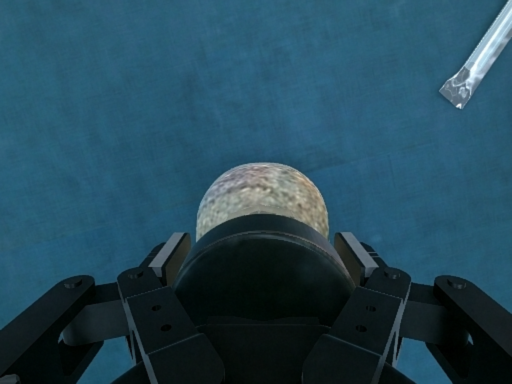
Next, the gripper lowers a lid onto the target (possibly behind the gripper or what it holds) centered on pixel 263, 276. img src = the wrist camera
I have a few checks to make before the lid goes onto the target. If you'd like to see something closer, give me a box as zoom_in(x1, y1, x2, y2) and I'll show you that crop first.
zoom_in(120, 134, 370, 384)
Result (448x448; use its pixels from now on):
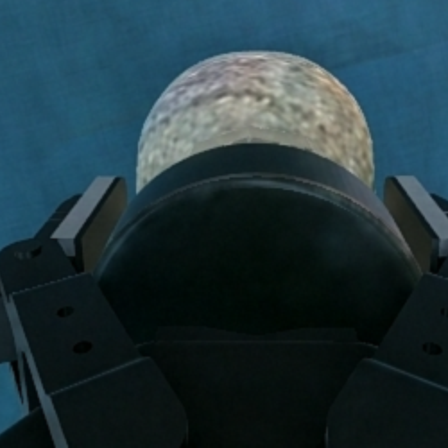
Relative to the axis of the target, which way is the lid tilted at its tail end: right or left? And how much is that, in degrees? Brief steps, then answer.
Leading end at (255, 282)
10 mm back along its center line: (256, 310)
If it were straight, that would be at (256, 304)
The difference has a component of 0.3 px left
At about 4.97 px/mm, that's 0.3 / 4.97 = 0.1 mm
Its tail end leans asin(0.1 / 10) = 1° that way, so its leading end points right
Answer: left, 1°
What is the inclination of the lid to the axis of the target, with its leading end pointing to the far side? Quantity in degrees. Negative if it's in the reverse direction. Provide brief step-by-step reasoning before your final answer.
If it were straight, the lid would be seen about 25° from end-on
It's seen about 32° from end-on
Its tail end leans 32 - 25 = 7° to the far side, so its leading end points to the near side
Answer: -7
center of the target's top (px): (257, 255)
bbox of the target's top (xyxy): [138, 139, 375, 366]
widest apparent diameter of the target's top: 238 px
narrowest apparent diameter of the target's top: 227 px
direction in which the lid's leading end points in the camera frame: [0.01, -0.24, 0.97]
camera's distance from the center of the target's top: 14.1 cm
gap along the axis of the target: 14.3 mm
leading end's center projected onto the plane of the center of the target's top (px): (255, 257)
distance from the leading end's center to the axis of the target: 0.6 mm
